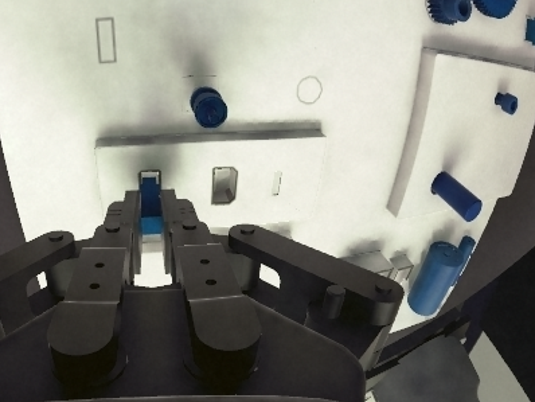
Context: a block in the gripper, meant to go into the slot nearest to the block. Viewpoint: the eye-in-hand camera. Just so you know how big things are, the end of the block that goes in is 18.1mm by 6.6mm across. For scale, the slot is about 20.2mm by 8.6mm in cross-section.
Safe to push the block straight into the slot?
Yes. It's lined up and straight, so guide it straight in.
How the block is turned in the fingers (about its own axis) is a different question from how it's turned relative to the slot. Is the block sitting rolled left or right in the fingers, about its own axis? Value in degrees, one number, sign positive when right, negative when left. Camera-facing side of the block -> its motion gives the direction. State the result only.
-3
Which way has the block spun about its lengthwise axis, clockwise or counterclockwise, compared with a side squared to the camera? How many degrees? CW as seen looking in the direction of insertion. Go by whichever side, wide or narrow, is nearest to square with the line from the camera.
2 deg counterclockwise
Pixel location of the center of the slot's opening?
[150, 190]
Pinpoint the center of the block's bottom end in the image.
[150, 192]
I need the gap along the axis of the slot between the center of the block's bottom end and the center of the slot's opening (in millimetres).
2.4
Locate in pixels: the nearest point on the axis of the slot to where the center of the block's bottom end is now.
[150, 192]
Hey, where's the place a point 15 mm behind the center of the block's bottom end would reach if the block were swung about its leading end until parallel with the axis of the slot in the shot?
[151, 209]
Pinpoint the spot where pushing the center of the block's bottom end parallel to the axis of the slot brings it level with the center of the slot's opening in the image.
[150, 189]
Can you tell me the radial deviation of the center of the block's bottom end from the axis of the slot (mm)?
0.0
